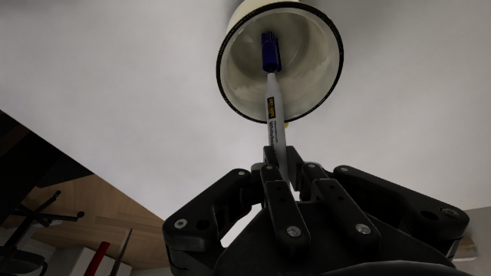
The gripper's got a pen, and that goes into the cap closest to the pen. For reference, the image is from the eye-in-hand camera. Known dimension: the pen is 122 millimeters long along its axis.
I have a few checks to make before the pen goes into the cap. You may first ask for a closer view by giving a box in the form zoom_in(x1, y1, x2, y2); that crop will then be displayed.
zoom_in(230, 20, 330, 120)
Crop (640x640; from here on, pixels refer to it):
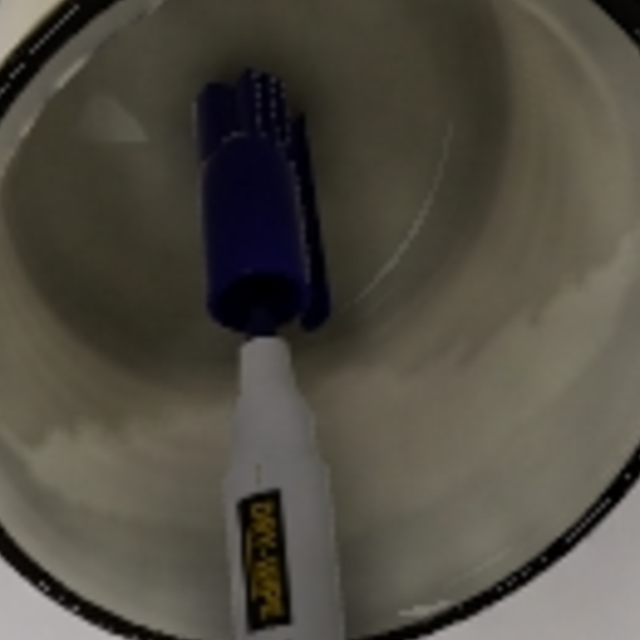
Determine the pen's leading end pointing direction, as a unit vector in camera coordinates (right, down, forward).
[-0.05, -0.96, 0.26]
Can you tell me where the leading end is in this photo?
[259, 306]
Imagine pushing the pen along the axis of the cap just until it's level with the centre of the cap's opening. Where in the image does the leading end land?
[259, 302]
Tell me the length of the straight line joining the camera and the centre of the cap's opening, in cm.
20.6 cm
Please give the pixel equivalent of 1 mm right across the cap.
6.7
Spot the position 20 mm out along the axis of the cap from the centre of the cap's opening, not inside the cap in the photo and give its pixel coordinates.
[270, 417]
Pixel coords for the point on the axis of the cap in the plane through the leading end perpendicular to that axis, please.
[259, 306]
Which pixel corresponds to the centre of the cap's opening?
[259, 302]
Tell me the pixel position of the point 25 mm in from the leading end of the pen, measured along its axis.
[273, 455]
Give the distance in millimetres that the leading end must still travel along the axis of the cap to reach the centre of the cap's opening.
0.8 mm
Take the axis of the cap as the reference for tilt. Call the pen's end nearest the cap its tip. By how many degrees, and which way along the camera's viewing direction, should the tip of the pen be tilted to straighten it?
2° away from the camera
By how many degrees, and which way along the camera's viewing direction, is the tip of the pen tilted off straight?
2° toward the camera
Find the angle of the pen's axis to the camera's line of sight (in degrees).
56°
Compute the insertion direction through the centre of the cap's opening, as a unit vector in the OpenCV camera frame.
[-0.04, -0.95, 0.30]
